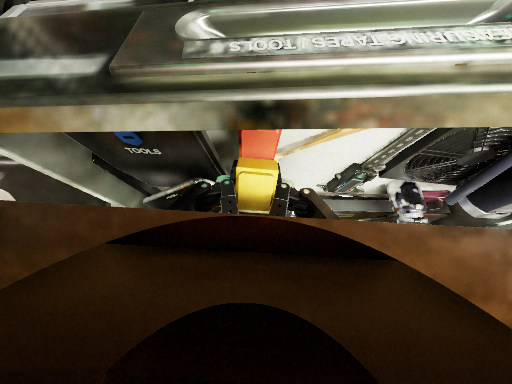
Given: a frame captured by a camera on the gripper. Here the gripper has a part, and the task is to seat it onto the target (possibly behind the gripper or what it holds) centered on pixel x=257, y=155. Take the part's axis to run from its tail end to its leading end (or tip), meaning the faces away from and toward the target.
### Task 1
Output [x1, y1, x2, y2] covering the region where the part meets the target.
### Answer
[160, 80, 320, 240]
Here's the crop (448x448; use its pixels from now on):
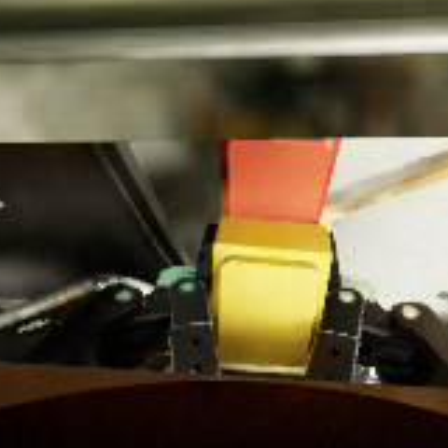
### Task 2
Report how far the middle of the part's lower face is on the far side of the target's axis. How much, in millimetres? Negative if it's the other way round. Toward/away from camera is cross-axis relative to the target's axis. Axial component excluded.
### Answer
27
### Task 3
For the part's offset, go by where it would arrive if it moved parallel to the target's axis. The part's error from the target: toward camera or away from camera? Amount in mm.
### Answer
Away from camera, 27 mm.
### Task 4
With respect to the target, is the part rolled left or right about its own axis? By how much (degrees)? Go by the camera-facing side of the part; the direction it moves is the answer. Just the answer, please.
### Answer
0°
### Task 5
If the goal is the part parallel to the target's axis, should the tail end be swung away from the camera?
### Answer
yes
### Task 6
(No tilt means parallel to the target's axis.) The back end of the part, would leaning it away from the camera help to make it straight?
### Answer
Yes
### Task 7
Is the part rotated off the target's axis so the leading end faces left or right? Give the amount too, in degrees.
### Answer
0°
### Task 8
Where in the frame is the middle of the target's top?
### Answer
(272, 210)
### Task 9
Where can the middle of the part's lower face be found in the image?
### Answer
(265, 309)
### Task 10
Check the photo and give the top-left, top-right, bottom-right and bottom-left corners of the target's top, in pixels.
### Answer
(225, 134), (335, 145), (305, 263), (227, 256)
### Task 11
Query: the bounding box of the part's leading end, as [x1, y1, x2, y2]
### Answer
[214, 215, 327, 385]
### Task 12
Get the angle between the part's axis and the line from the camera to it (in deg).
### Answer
33°
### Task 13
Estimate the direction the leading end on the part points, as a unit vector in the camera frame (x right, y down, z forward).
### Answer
[0.03, -0.55, 0.83]
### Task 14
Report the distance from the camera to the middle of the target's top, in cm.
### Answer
15.8 cm
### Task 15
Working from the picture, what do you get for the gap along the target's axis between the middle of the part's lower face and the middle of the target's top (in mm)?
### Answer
20 mm
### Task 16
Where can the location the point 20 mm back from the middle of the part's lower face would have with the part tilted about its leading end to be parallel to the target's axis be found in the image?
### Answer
(260, 366)
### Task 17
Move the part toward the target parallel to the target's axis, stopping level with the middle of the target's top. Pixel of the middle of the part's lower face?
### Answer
(269, 257)
